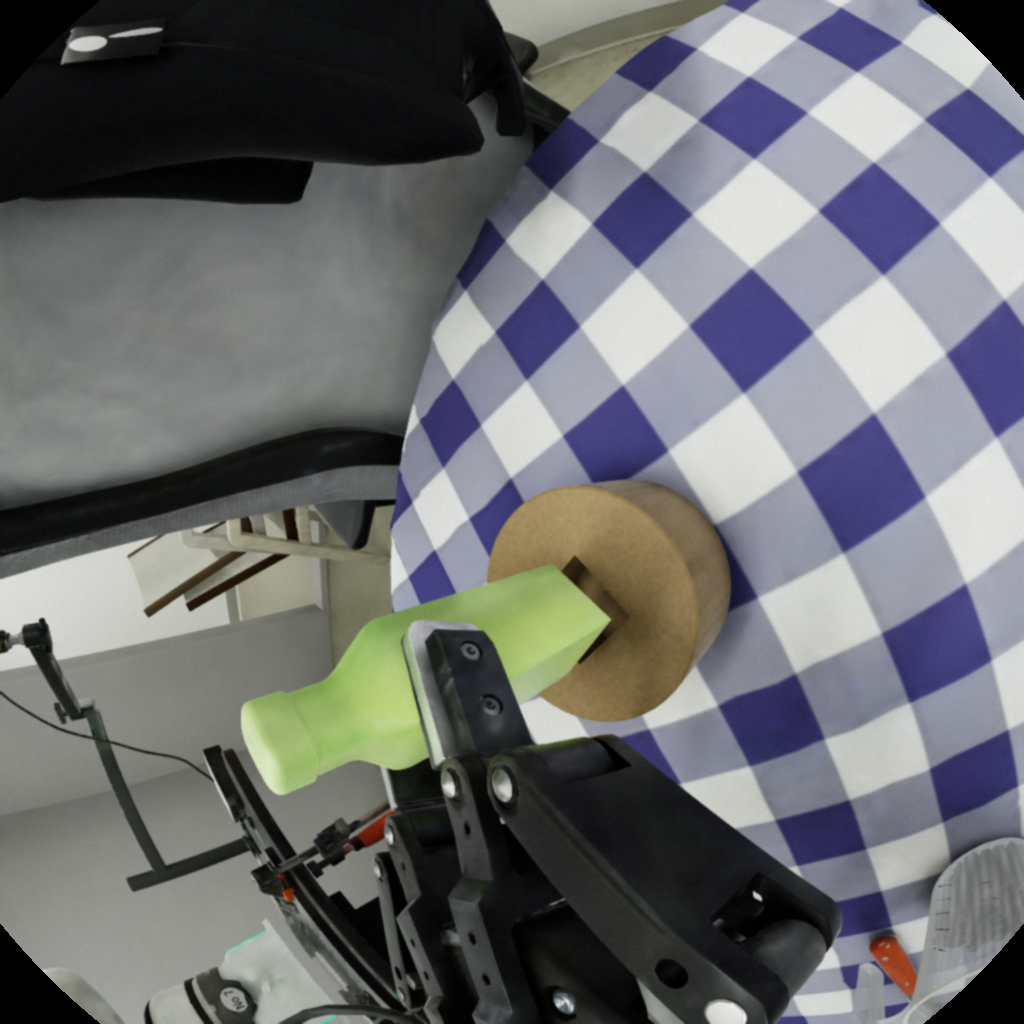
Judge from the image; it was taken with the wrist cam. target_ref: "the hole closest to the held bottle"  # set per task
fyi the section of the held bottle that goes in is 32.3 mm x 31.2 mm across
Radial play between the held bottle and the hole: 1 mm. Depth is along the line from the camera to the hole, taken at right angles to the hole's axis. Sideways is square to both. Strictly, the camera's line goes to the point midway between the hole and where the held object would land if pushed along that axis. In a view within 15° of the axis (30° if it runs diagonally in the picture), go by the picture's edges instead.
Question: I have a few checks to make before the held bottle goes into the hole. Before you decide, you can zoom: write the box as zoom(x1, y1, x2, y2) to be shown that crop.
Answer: zoom(360, 470, 770, 880)
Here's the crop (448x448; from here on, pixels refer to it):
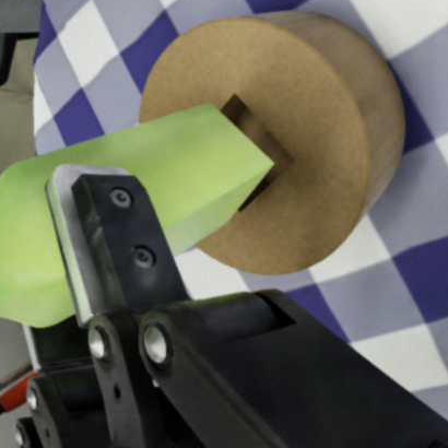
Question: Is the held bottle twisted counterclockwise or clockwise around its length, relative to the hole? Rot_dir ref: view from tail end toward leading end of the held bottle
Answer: Counterclockwise
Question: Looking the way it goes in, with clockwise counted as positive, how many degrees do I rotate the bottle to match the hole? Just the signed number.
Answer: +6
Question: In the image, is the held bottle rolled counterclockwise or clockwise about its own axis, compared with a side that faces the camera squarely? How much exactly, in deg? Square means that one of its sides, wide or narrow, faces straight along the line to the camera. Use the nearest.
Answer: 21° counterclockwise
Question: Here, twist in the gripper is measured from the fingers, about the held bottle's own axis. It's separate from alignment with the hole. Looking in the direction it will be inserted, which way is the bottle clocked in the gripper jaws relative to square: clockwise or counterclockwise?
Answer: Counterclockwise
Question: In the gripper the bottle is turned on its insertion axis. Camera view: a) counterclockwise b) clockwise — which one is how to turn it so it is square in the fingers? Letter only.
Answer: b
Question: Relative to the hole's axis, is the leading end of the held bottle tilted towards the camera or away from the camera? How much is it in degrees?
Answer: 0°
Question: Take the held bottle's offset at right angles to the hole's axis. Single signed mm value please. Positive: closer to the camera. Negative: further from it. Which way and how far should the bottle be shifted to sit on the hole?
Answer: -2.5
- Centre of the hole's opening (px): (237, 154)
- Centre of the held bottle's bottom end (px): (222, 162)
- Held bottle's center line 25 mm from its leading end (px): (178, 185)
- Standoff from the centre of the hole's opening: 13.2 mm
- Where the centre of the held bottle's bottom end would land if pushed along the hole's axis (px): (242, 151)
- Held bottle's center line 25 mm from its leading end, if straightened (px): (178, 185)
